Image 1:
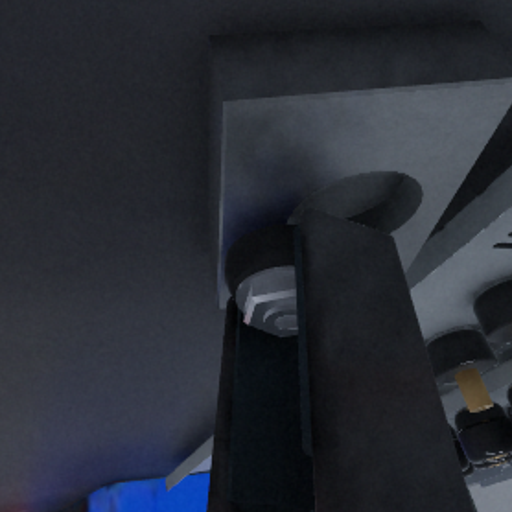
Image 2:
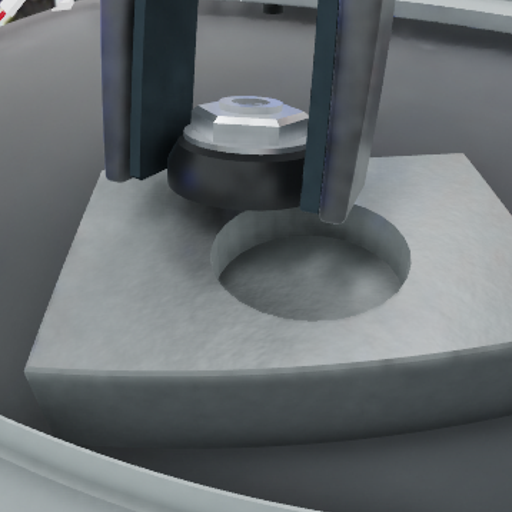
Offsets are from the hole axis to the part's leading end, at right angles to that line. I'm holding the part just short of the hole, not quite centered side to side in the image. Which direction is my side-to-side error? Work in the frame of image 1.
Leftward.
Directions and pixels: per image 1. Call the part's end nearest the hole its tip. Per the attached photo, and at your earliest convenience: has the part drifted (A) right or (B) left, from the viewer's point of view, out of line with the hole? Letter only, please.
B
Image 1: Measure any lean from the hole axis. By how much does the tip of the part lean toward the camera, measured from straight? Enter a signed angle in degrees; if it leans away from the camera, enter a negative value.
-8°
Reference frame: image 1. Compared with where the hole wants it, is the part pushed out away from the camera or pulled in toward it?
Pushed out
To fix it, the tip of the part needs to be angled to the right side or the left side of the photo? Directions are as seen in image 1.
It needs to be angled to the left side.
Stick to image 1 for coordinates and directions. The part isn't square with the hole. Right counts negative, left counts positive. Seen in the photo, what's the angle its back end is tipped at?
9°
